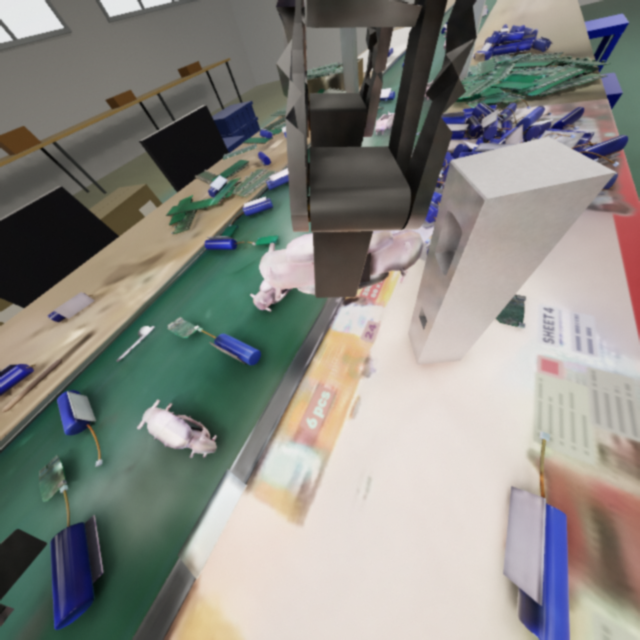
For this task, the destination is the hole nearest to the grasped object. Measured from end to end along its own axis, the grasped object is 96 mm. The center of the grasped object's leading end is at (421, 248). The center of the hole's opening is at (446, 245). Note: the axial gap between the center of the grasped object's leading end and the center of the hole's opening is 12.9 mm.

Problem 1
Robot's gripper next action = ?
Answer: Swing the grasped object's back end 2 degrees farther from the camera, pivoting on its leading end. Move the grasped object 1.5 mm closer to the camera. Then push it straight in.
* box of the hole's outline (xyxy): [434, 206, 463, 278]
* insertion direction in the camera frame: [0.98, -0.13, -0.17]
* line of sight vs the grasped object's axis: 71 degrees
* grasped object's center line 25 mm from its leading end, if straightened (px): (377, 256)
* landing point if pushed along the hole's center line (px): (445, 244)
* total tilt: 2 degrees
